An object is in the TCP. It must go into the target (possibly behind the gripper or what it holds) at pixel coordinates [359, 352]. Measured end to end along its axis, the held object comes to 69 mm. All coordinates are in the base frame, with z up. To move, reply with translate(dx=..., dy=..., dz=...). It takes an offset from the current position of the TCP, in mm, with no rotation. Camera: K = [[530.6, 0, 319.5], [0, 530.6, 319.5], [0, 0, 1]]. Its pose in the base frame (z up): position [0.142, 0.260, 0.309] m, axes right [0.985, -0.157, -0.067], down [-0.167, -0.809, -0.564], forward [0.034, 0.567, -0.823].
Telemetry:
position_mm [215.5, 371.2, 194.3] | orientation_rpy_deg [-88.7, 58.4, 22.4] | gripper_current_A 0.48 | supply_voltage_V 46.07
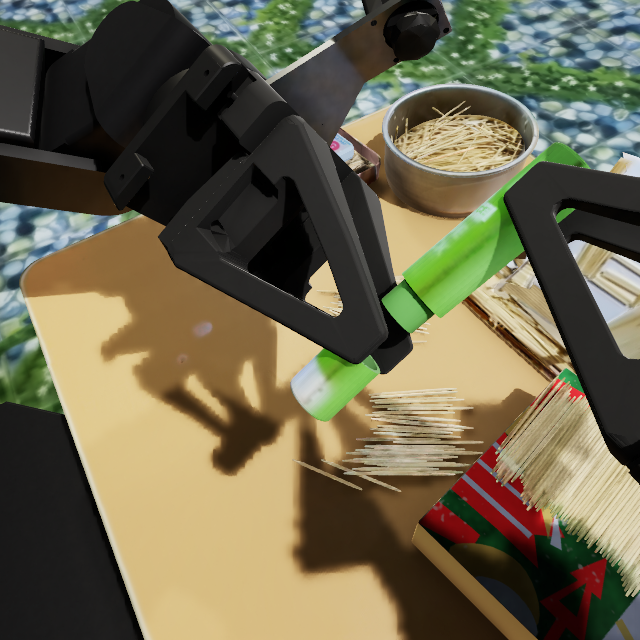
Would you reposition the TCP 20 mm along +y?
translate(dx=0.0, dy=20.0, dz=0.0)
